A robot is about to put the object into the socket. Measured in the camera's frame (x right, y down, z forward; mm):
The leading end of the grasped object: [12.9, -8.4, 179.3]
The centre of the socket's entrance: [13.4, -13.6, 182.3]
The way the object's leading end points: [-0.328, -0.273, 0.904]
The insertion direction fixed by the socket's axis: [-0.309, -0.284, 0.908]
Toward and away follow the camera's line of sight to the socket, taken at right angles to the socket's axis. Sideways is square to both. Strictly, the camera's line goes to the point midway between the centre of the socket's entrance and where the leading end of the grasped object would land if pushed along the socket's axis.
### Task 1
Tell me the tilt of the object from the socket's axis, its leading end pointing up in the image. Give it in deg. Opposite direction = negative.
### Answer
-1
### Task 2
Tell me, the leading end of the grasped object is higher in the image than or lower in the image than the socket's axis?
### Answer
lower
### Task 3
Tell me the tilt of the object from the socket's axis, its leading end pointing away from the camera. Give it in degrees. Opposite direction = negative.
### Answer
-1
